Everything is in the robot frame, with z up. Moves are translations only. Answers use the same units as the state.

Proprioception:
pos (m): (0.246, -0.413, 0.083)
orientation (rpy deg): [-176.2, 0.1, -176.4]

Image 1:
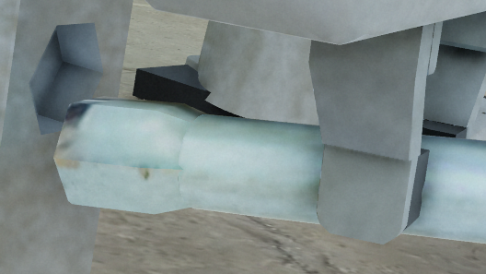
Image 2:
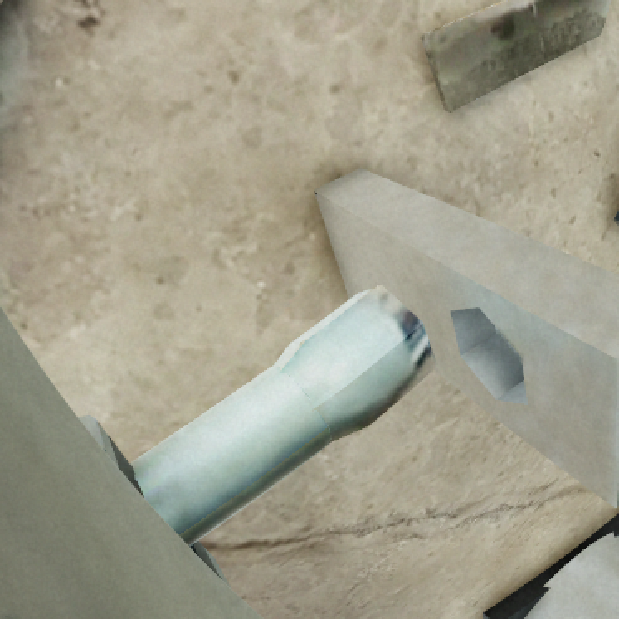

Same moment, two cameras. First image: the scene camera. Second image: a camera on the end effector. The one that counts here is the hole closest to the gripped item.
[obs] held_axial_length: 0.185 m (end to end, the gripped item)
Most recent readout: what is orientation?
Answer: [-176.2, 0.1, -176.4]

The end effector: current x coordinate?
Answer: 0.246 m
